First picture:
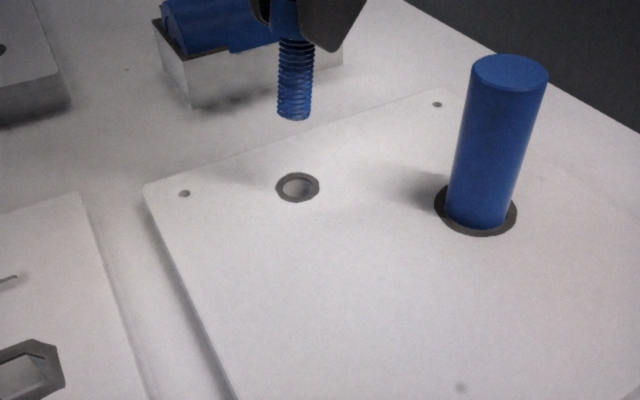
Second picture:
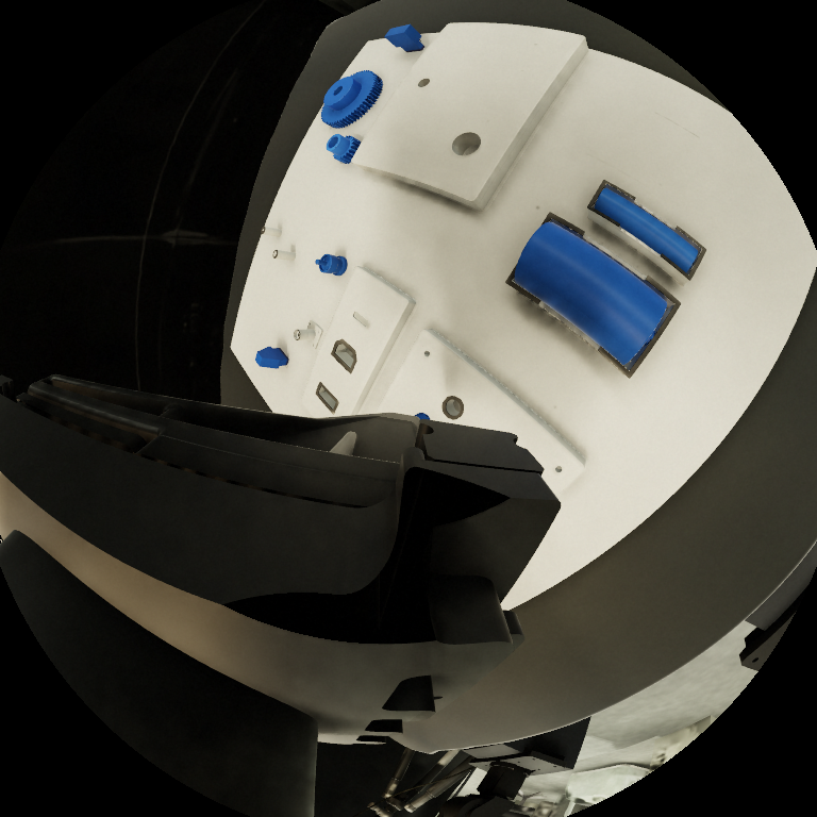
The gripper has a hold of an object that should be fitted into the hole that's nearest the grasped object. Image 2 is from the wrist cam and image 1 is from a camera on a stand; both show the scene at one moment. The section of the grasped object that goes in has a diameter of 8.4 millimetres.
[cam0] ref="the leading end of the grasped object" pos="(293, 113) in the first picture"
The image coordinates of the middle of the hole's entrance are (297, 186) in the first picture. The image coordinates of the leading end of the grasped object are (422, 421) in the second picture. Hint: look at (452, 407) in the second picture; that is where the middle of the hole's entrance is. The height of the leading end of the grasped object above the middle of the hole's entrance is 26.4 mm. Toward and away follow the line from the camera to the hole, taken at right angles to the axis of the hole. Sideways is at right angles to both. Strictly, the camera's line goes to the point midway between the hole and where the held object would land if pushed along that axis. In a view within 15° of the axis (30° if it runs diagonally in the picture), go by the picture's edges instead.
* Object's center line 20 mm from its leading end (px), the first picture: (299, 32)
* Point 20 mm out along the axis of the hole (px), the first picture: (294, 128)
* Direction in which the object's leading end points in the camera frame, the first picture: [-0.09, 0.81, 0.57]
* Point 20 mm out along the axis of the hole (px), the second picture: (434, 415)
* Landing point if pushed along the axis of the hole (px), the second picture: (448, 410)
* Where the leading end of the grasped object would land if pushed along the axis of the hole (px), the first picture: (298, 193)

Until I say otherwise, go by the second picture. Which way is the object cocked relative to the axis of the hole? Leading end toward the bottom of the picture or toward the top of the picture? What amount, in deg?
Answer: Up, 6°

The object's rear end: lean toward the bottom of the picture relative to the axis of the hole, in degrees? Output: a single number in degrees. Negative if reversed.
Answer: +6

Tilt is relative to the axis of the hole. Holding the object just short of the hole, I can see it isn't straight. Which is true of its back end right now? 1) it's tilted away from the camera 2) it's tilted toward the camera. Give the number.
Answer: 2

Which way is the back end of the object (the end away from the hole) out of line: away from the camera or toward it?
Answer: Toward it

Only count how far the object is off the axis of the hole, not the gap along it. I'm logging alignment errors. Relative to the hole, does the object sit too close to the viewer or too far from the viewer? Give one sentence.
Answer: It sits too far from the viewer.

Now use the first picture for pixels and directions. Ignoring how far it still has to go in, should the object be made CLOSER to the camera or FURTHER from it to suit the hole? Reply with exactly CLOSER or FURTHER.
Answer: FURTHER

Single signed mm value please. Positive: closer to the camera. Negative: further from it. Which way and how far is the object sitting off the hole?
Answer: 3.0
